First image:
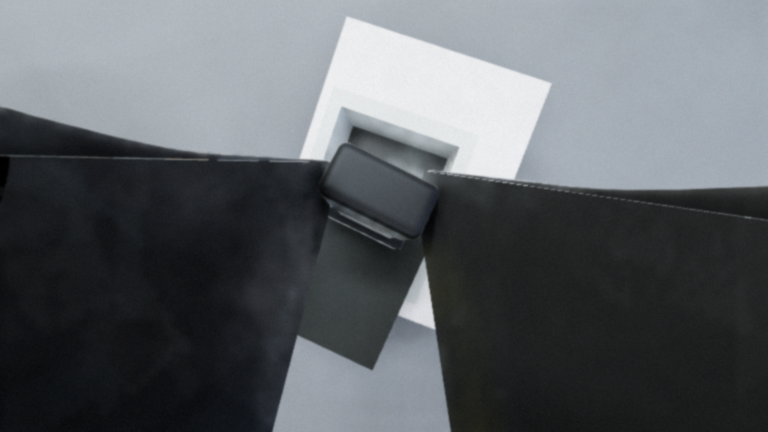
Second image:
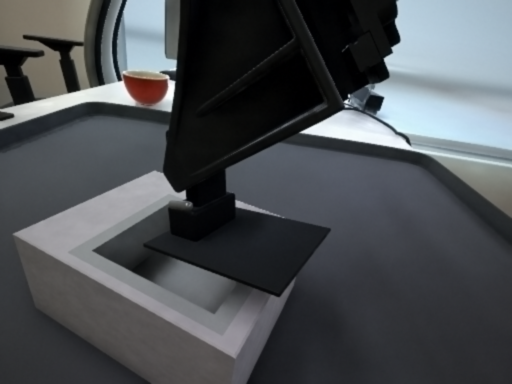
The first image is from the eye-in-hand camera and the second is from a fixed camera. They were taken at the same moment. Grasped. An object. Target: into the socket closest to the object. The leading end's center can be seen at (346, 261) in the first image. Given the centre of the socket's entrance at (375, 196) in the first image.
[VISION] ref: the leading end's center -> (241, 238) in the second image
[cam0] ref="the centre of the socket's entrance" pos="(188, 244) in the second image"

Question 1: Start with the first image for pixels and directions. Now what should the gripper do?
Swing the object's rear end 9 degrees left and 9 degrees down in the image, pivoting on its leading end. Roll it 6 degrees counterclockwise, as seen from its rear end. Shift the object 11 mm right and 29 mm up in the image. Then guide it straight in.
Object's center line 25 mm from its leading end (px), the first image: (342, 267)
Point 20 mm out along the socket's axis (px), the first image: (370, 194)
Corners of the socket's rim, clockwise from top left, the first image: (341, 106), (459, 147), (408, 284), (295, 242)
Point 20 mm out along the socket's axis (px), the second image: (189, 214)
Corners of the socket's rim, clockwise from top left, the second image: (91, 250), (172, 201), (269, 239), (214, 314)
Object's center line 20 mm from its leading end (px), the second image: (240, 200)
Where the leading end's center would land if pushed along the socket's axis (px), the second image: (237, 266)
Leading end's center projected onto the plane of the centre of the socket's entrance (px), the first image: (354, 253)
